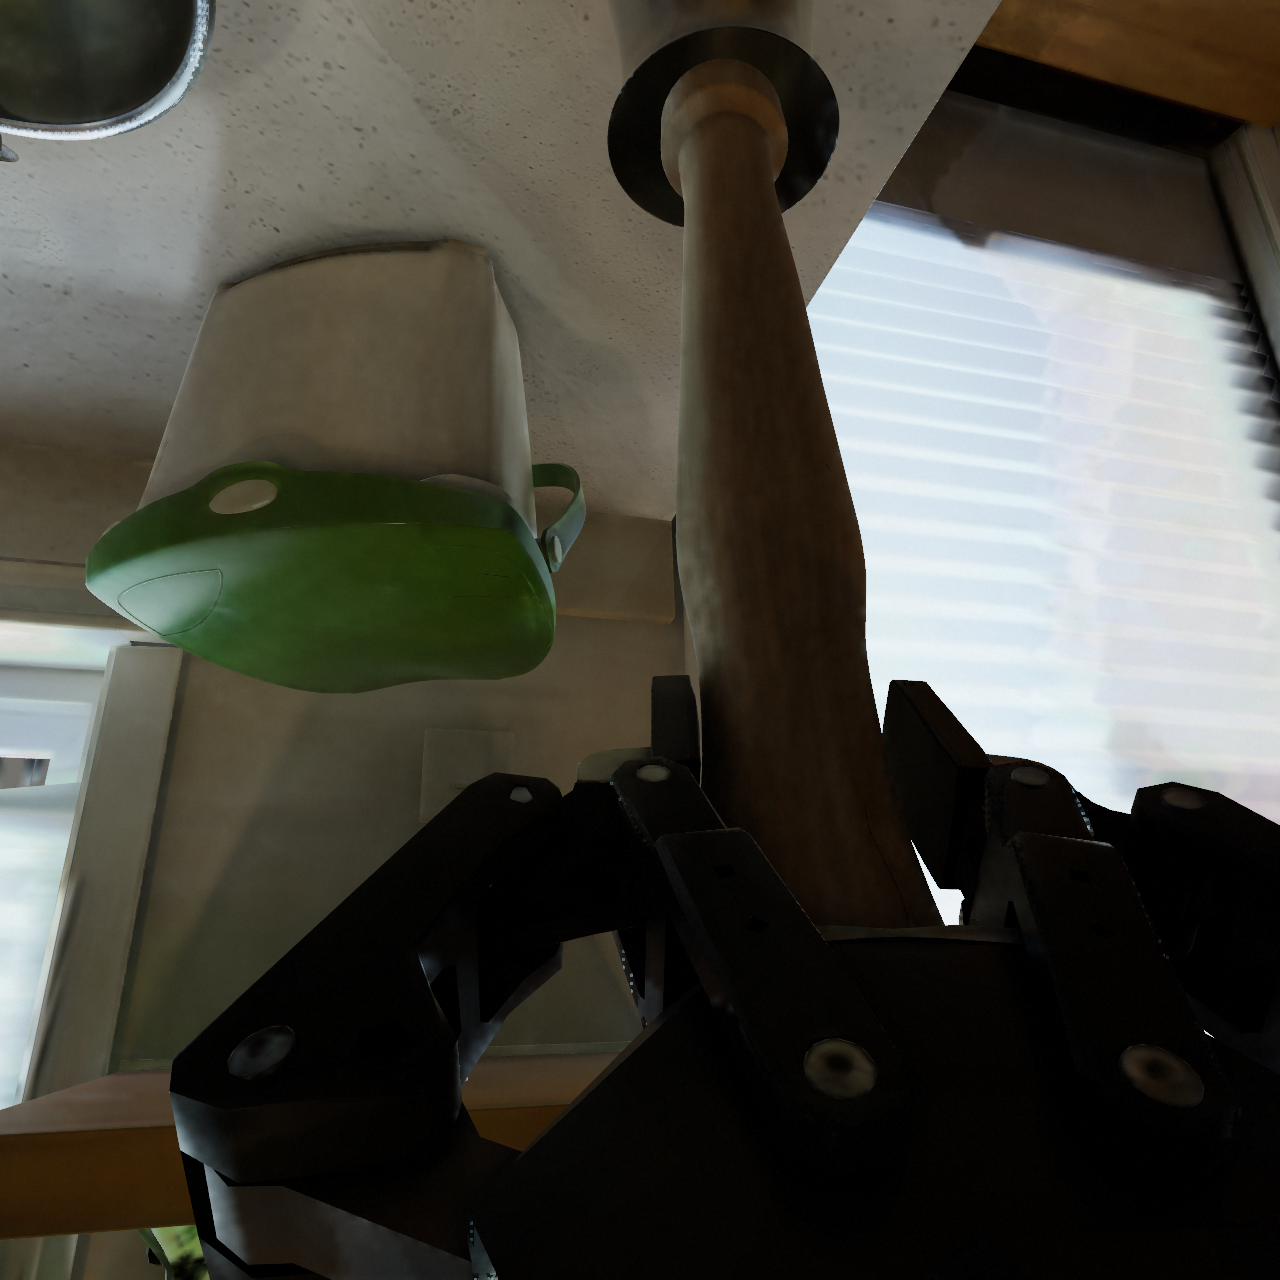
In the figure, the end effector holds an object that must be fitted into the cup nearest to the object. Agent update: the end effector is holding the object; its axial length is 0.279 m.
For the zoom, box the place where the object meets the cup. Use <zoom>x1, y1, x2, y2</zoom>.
<zoom>330, 0, 1120, 790</zoom>
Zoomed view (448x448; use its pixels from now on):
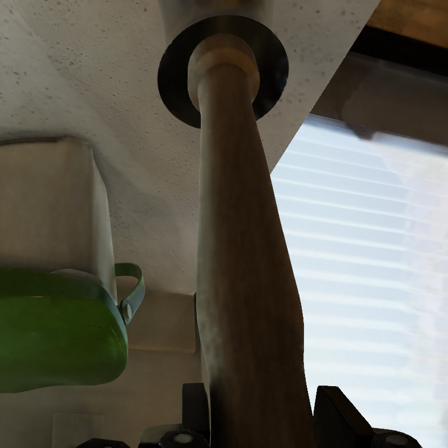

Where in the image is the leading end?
(221, 69)

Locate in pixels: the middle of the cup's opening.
(222, 79)

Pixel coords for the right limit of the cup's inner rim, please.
(287, 70)

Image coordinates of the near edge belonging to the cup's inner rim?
(218, 15)

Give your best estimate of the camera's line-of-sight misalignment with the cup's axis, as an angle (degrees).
40.0 deg

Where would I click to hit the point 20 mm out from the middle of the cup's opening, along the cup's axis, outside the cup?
(224, 103)

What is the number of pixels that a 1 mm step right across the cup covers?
1.6

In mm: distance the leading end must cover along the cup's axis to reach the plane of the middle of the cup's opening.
10.2 mm

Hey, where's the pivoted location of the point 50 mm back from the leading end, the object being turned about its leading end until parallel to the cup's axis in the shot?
(225, 135)

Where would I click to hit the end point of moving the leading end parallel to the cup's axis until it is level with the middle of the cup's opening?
(220, 56)

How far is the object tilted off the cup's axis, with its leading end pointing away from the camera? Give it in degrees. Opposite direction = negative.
13.8

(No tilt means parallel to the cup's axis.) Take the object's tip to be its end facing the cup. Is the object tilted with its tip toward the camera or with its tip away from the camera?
It's tilted 13.8° with its tip away from the camera.

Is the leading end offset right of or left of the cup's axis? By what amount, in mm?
left, 0.4 mm

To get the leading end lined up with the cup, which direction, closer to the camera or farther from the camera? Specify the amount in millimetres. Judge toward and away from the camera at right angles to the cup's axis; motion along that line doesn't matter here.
farther, 15.2 mm

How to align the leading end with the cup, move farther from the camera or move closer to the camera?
farther

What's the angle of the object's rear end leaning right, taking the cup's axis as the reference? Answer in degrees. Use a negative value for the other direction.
1.1
